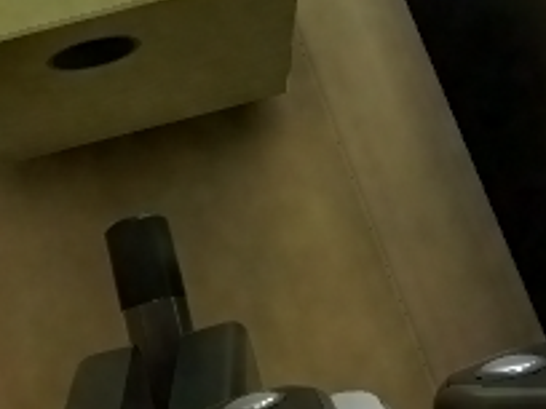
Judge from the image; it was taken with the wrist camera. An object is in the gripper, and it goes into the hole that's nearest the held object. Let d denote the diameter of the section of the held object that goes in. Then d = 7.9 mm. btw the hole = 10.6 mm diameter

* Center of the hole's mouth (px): (94, 53)
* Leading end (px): (133, 219)
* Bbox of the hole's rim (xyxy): [51, 37, 135, 69]
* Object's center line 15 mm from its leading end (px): (163, 345)
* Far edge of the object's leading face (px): (135, 225)
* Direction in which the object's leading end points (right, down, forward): [-0.24, -0.92, 0.32]
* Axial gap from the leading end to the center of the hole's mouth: 21.1 mm
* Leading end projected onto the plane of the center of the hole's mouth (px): (94, 54)
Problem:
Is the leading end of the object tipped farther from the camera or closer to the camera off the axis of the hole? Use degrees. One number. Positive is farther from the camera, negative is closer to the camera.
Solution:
2
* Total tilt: 2°
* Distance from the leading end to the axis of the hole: 0.4 mm
